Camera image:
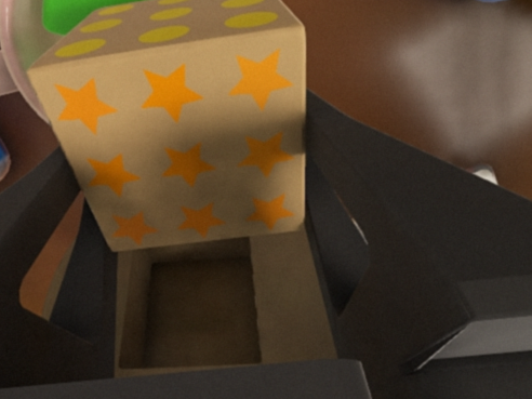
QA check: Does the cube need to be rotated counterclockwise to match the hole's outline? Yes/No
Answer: No
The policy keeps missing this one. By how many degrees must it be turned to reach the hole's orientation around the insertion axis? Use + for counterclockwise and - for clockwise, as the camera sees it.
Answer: -2°
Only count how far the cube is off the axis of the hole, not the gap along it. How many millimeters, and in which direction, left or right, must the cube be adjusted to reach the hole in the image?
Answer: 19.3 mm, left
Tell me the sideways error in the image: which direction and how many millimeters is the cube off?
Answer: Right, 19.3 mm
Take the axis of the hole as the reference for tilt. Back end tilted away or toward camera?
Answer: away
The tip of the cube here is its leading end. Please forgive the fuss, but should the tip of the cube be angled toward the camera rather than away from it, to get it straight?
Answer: No
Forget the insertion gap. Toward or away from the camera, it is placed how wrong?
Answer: Too far away from the camera
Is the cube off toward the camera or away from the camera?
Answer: away from the camera
